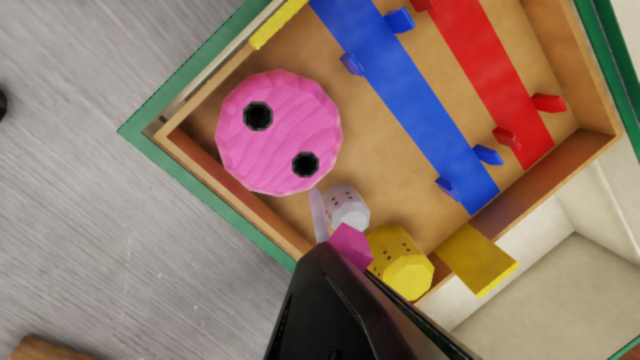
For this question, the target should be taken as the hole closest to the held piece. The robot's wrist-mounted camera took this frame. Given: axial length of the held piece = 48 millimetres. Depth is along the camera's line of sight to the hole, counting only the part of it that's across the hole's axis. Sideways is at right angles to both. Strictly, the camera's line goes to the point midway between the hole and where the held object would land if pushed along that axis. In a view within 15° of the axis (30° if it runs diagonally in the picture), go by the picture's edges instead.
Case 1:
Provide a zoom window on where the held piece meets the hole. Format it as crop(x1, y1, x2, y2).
crop(260, 120, 360, 220)
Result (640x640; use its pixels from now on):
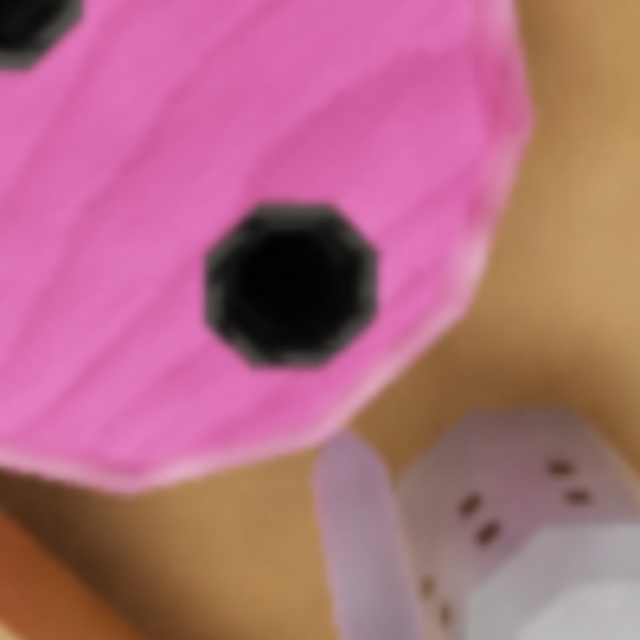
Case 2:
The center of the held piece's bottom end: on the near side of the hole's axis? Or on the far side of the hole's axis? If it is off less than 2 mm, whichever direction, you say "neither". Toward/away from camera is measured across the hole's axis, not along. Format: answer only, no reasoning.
Far side
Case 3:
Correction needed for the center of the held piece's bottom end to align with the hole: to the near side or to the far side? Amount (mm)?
Near side, 7 mm
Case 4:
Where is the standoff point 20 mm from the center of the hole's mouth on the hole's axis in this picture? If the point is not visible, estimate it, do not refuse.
(359, 415)
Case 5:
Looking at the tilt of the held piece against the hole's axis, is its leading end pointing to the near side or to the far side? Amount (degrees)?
Near side, 2.7 degrees
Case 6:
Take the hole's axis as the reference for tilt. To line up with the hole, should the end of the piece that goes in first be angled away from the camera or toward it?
away
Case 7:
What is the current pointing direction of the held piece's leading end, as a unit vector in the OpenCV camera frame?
[-0.11, -0.44, 0.89]
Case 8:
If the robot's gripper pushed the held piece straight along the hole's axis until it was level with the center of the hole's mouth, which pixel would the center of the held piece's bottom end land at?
(321, 400)
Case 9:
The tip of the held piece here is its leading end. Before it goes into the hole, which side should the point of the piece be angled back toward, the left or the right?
It should be angled back toward the left.
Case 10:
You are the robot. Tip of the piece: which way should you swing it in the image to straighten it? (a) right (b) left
b
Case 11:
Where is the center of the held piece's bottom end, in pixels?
(342, 442)
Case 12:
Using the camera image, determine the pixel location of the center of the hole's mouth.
(292, 287)
